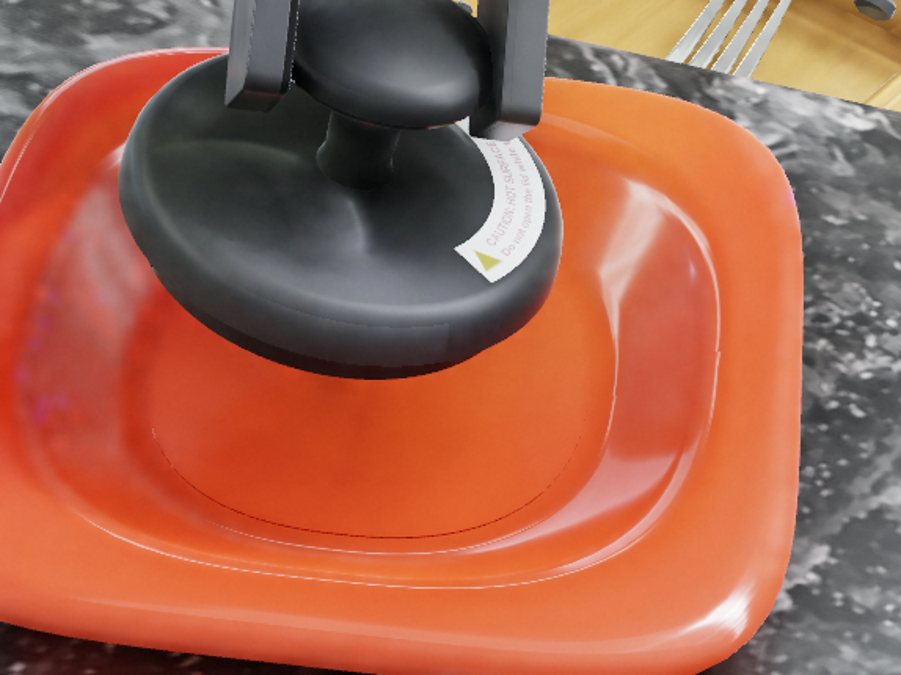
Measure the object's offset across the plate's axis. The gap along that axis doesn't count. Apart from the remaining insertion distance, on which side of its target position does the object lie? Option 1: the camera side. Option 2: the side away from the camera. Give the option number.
1

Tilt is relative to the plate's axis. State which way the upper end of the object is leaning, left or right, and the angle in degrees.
Right, 12 degrees

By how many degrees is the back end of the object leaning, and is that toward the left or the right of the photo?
12°, toward the right.

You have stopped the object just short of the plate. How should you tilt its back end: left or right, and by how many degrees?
Left, 12°

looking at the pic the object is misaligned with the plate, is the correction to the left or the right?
to the right

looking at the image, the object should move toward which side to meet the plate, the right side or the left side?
the right side

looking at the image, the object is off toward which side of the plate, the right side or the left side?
the left side
